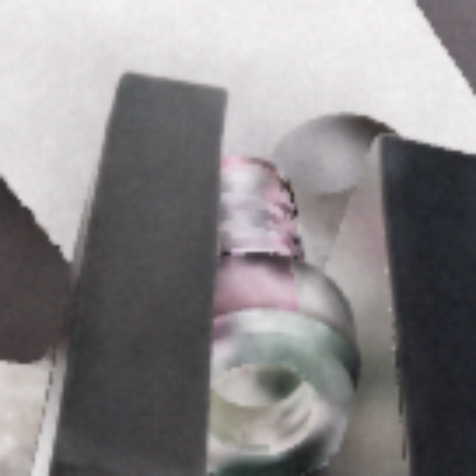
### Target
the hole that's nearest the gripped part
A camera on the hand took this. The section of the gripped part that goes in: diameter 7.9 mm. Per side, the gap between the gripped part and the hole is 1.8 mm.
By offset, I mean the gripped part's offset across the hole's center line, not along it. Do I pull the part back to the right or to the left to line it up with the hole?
right
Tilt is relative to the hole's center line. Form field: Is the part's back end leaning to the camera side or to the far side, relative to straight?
The back end leans 5° to the far side.
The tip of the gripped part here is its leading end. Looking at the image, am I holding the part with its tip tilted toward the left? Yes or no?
No
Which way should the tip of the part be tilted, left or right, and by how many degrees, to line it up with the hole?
Left, 2 degrees
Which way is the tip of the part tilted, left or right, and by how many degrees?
Right, 2 degrees
